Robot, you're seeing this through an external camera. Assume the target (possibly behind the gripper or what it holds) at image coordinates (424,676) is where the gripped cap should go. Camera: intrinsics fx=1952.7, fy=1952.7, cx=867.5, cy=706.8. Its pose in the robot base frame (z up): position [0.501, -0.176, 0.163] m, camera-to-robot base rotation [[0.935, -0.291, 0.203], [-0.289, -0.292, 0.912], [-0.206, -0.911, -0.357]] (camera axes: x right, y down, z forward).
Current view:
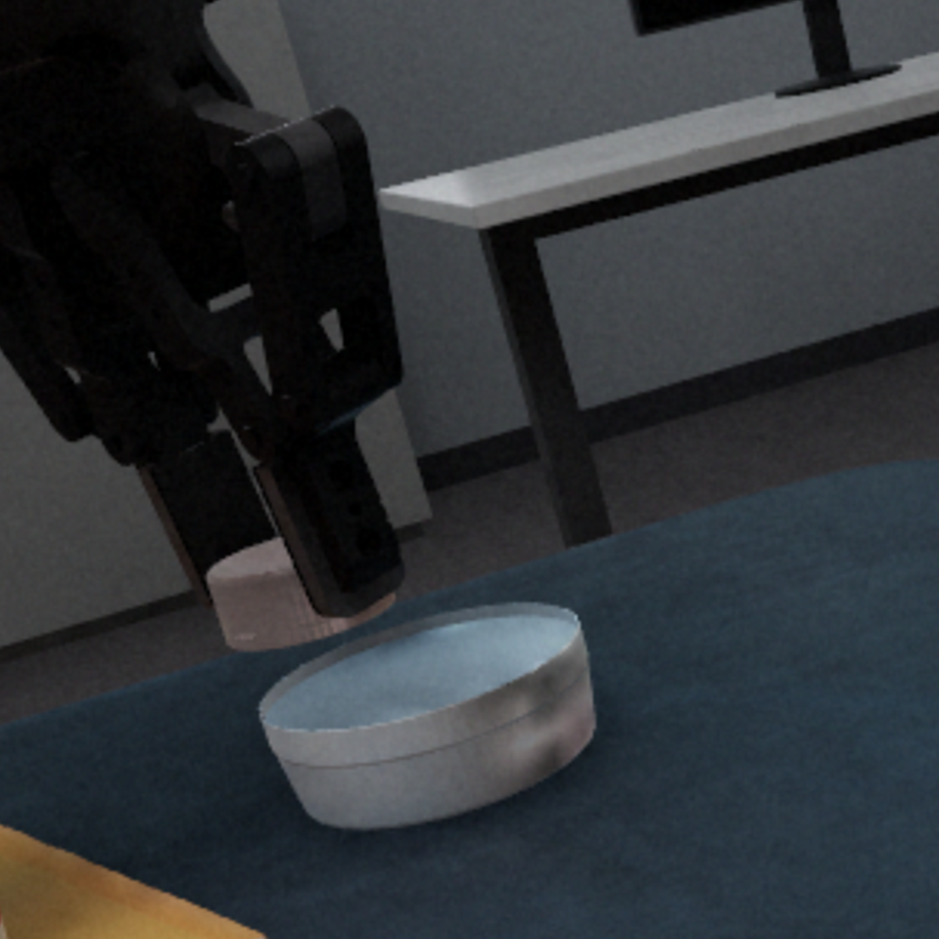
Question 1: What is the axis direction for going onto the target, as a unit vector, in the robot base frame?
[0.00, 0.00, -1.00]
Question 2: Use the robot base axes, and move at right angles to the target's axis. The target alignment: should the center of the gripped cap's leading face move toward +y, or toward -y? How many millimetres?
Hard to tell from this view: somewhere between 9 mm +y and 21 mm +y. A closer look or another angle would help.
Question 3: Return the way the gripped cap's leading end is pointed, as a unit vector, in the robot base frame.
[-0.01, -0.02, -1.00]
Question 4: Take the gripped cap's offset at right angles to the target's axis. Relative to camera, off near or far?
Near
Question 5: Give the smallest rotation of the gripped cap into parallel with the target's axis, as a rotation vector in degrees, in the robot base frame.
[1, -1, 0]
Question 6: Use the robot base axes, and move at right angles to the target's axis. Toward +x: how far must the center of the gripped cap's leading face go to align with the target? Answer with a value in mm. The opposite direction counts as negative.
20
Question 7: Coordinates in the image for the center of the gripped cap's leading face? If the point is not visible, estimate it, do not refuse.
(312, 620)
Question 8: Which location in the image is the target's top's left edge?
(264, 724)
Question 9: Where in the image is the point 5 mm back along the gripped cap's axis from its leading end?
(305, 599)
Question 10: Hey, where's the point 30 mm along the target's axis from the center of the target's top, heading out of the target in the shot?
(388, 559)
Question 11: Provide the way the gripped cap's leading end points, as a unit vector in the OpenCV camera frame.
[0.20, 0.92, 0.34]
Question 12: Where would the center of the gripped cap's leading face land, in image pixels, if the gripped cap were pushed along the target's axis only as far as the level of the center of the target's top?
(343, 714)
